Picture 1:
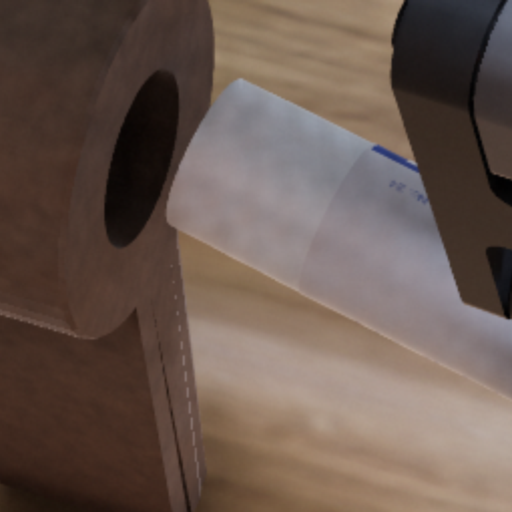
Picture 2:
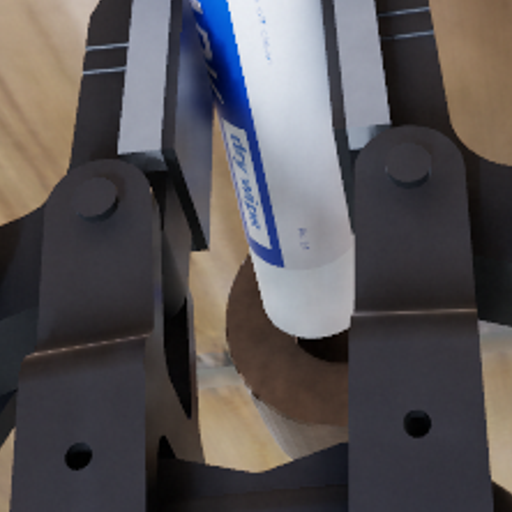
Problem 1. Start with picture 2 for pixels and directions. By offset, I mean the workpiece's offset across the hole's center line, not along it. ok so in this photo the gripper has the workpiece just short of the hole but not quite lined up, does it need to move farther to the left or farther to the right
farther to the right
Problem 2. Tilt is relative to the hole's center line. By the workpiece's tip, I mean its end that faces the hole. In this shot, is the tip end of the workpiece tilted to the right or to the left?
It's tilted to the left.
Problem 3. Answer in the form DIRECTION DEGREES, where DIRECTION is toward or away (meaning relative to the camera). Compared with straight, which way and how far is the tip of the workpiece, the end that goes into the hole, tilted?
toward 9.9
